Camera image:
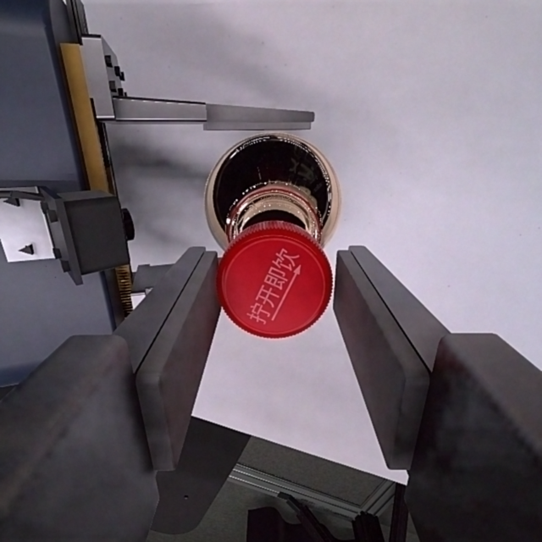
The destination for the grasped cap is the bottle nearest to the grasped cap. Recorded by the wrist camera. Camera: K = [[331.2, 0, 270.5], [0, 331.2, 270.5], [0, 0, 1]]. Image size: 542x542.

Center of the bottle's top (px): (274, 246)
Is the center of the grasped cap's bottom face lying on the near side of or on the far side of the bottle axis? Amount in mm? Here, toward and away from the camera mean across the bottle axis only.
Far side, 6.0 mm
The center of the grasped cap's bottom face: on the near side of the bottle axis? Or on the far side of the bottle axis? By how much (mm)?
Far side, 6.0 mm
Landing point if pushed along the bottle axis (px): (273, 266)
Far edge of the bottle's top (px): (276, 286)
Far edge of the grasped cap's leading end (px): (275, 321)
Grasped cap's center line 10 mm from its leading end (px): (274, 284)
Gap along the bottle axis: 5.6 mm
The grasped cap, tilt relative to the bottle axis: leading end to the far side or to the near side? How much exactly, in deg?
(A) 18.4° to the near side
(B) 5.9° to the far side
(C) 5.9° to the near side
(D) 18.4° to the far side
B
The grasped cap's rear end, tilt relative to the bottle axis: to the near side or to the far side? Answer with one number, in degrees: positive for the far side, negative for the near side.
-5.9
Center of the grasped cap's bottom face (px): (274, 273)
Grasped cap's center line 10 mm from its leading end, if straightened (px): (274, 288)
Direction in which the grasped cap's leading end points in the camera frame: [0.00, -0.28, 0.96]
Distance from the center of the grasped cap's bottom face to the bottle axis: 6.0 mm
